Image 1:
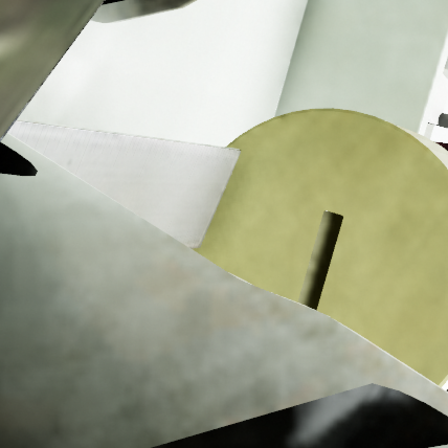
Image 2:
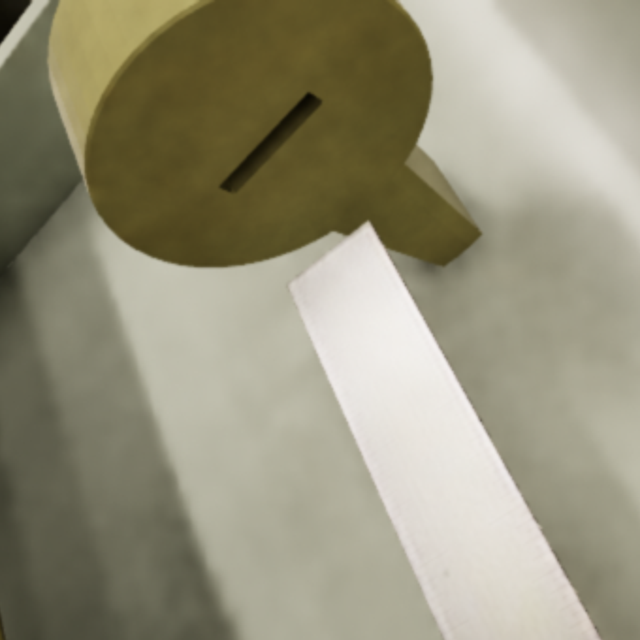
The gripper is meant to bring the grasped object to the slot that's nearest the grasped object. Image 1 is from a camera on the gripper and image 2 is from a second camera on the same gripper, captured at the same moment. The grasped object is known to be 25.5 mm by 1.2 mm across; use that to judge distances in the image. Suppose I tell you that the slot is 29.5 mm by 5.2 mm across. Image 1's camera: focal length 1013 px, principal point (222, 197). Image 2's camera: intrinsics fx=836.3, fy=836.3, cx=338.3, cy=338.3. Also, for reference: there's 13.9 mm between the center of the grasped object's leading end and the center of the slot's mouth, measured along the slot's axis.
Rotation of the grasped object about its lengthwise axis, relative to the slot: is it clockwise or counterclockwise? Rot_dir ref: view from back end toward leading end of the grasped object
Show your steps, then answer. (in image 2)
Across its leading end, its midline runs from (287, 284) to (370, 220)
Matched to the slot, that would run from (291, 287) to (365, 217)
So it's rolled about 8° clockwise
=> clockwise
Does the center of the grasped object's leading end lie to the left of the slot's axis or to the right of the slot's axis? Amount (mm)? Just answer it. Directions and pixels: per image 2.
0.0 mm
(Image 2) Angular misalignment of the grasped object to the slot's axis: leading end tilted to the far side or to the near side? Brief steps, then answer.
If it were straight, the grasped object would be seen about 55° from end-on
It's seen about 50° from end-on
Its back end leans 55 - 50 = 5° to the near side, so its leading end points to the far side
=> far side
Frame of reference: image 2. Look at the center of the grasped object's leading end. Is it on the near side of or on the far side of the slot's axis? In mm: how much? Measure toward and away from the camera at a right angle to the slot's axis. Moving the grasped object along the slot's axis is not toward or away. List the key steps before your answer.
Image 2: leading end at (327, 253), slot at (270, 145)
Image 1: leading end at (218, 198), slot at (317, 271)
Let g be the gap along the axis, d the offset away from image 2's camera, and s the offset to the right in image 2
s ≈ 0.0 mm
In image 2 it looks 28.2 mm out along the axis: 0.73 g + 0.68 d = 28.2
In image 1 it looks -19.6 mm across the axis (down is positive): -0.74 d + 0.67 s = -19.6
Solving: g = 14.0 mm, d = 26.5 mm
=> far side, 26.5 mm
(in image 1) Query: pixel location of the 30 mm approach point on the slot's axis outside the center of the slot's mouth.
(271, 276)
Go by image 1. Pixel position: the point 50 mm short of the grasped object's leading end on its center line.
(129, 199)
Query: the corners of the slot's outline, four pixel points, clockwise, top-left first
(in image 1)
(324, 209), (344, 215), (310, 332), (290, 325)
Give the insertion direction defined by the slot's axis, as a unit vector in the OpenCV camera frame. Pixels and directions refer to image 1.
[0.41, 0.03, 0.91]
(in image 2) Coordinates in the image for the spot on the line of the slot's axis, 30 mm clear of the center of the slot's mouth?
(323, 244)
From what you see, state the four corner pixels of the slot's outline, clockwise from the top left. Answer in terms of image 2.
(308, 91), (323, 101), (234, 194), (218, 187)
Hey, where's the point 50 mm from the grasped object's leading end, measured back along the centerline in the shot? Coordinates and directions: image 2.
(412, 423)
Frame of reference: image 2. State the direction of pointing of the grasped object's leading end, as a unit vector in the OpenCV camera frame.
[-0.35, -0.75, 0.56]
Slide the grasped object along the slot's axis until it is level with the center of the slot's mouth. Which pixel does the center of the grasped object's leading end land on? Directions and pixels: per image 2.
(305, 212)
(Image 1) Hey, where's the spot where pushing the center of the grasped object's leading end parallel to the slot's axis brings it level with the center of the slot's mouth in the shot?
(241, 200)
